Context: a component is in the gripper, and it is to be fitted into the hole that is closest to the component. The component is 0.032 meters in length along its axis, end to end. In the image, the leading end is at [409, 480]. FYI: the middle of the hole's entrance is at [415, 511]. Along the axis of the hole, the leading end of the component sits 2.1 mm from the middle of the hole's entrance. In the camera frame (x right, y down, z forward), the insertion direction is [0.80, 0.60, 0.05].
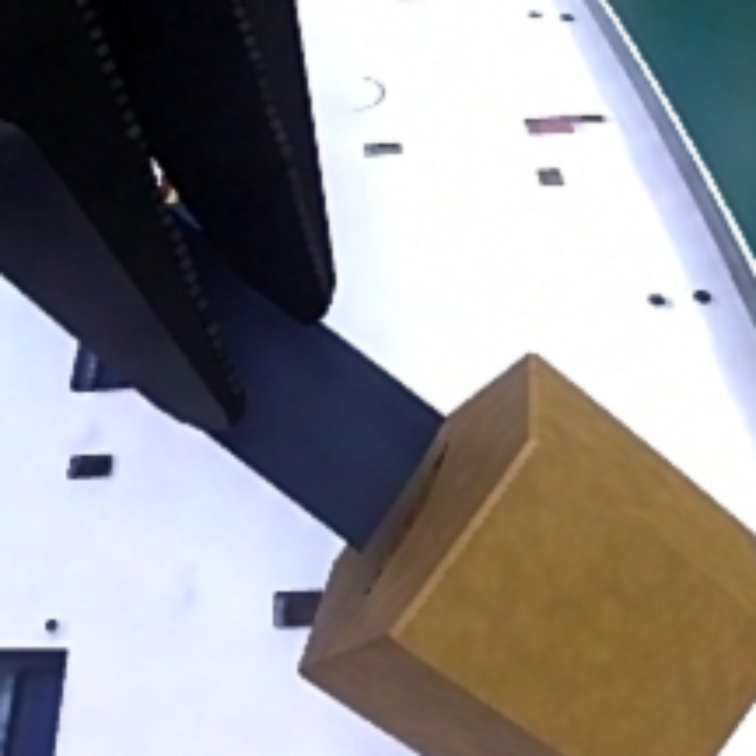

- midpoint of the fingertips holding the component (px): [270, 382]
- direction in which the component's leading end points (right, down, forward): [0.79, 0.61, -0.06]
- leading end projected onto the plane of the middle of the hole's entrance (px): [429, 494]
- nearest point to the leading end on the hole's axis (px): [396, 496]

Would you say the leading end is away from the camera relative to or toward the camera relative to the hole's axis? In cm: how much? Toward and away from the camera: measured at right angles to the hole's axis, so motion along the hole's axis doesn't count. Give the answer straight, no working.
0.0 cm

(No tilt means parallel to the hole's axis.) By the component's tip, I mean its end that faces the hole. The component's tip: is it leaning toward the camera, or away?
toward

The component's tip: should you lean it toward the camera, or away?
away

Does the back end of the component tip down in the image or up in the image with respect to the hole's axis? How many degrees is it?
up, 1°

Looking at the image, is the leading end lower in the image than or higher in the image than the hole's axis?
higher

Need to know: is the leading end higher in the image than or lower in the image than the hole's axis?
higher
